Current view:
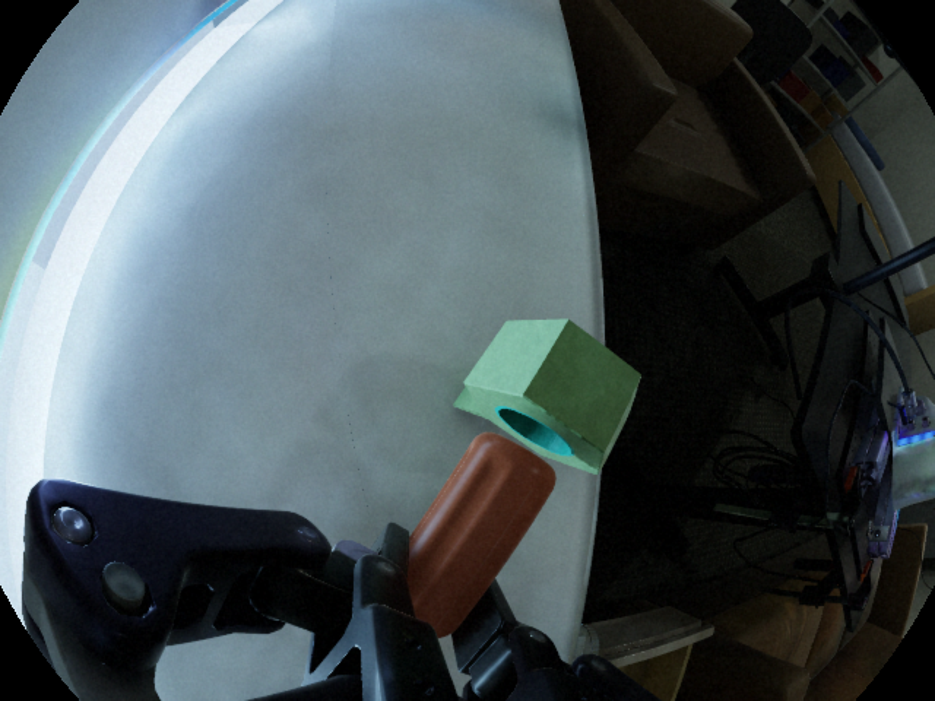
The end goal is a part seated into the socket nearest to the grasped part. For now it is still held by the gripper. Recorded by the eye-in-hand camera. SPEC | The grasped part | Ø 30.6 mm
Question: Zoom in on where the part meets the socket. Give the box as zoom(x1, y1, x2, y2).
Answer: zoom(310, 340, 660, 690)
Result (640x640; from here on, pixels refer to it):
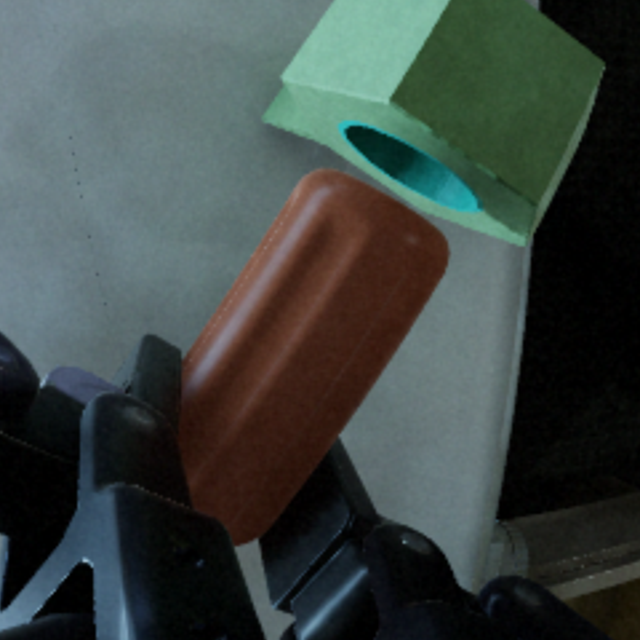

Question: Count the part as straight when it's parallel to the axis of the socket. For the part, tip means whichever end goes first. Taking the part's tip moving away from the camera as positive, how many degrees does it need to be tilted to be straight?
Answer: 4°

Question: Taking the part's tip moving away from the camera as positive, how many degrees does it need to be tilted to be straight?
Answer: 4°

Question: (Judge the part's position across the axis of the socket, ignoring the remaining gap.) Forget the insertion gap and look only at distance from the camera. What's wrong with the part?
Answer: Too close to the camera.

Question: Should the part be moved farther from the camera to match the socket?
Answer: Yes
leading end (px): (386, 202)
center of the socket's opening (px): (409, 169)
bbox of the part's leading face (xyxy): [321, 161, 453, 240]
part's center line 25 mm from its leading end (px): (311, 322)
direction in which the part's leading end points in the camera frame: [0.54, -0.80, 0.25]
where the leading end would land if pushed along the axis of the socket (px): (420, 147)
